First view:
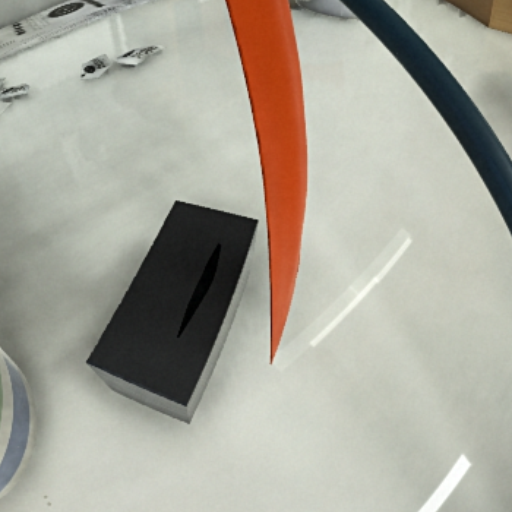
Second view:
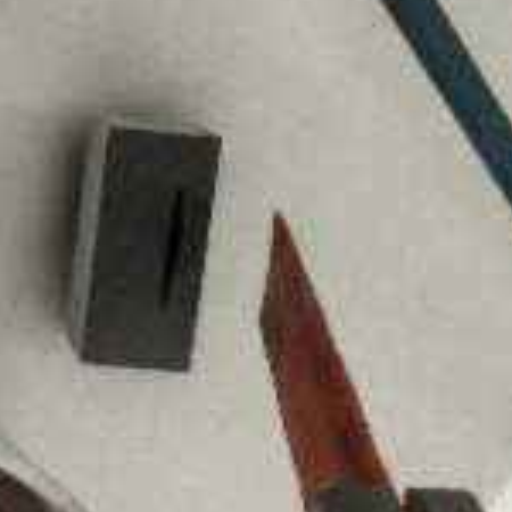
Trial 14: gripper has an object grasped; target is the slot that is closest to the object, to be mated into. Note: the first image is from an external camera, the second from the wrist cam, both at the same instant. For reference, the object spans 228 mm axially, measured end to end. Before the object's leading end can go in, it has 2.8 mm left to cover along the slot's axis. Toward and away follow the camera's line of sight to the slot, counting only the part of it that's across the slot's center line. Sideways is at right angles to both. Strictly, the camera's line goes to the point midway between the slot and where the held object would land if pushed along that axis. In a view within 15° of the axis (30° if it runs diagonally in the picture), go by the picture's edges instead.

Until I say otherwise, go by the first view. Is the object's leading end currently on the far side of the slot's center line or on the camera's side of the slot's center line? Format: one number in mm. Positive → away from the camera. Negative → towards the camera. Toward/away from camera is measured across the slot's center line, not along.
-3.4
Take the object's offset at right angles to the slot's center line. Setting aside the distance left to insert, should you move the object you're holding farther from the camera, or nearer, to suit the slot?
Farther
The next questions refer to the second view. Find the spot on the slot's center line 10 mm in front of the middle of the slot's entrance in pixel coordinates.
(181,258)
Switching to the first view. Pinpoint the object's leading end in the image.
(287,311)
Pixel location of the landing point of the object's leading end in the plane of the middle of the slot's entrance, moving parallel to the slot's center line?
(285,316)
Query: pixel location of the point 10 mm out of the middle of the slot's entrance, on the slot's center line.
(202,264)
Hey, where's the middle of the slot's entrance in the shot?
(202,288)
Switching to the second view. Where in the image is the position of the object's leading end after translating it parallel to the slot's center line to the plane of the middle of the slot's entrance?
(265,263)
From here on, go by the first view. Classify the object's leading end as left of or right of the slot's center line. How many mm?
right, 20.3 mm
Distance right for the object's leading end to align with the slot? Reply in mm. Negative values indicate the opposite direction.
-20.3
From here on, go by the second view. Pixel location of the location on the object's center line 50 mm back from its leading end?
(283,312)
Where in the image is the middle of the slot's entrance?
(173,250)
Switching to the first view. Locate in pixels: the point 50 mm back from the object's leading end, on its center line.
(281,97)
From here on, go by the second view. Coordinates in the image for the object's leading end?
(268,265)
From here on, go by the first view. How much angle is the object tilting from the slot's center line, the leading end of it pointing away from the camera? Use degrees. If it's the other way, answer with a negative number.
-0.8
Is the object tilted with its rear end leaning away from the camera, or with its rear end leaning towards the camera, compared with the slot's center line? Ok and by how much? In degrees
away, 0.8°
